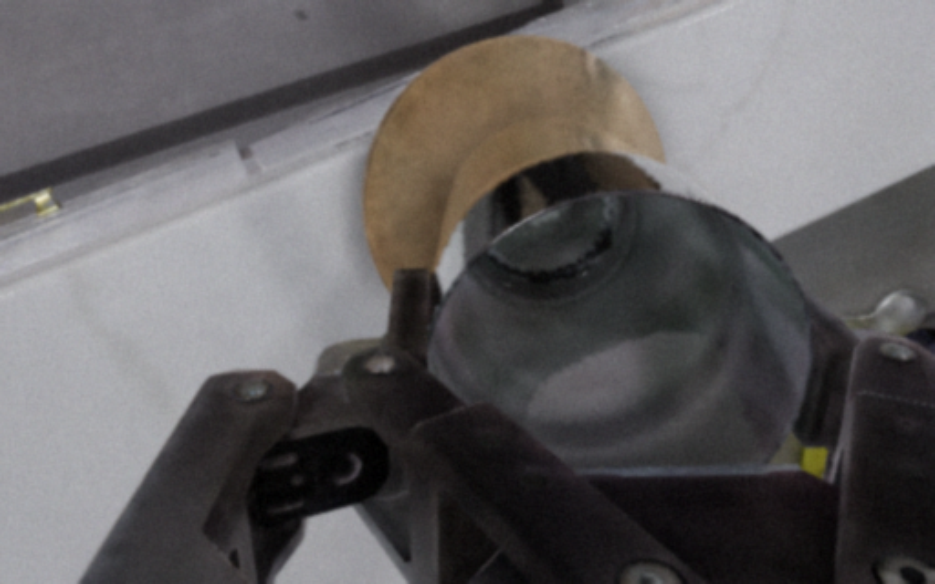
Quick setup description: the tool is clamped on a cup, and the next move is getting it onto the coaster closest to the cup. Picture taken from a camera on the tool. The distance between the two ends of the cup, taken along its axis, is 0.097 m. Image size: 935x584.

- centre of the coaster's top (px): [526, 204]
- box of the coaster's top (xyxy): [365, 34, 669, 359]
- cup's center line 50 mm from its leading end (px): [572, 272]
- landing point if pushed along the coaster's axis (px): [528, 206]
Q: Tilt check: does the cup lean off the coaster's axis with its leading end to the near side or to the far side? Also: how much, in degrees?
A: far side, 11°
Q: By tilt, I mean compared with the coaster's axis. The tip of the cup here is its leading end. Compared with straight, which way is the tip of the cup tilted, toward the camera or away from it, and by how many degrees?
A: Away from the camera, 11°
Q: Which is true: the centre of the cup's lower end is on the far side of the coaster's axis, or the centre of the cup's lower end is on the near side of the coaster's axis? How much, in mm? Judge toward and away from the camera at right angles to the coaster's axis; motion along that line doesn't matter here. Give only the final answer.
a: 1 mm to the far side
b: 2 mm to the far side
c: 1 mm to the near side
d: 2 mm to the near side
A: a
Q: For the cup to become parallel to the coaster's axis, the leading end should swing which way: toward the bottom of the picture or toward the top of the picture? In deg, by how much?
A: down, 13°
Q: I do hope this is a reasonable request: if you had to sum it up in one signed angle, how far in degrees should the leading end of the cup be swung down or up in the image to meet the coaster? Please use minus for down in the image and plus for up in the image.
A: -13°
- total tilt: 17°
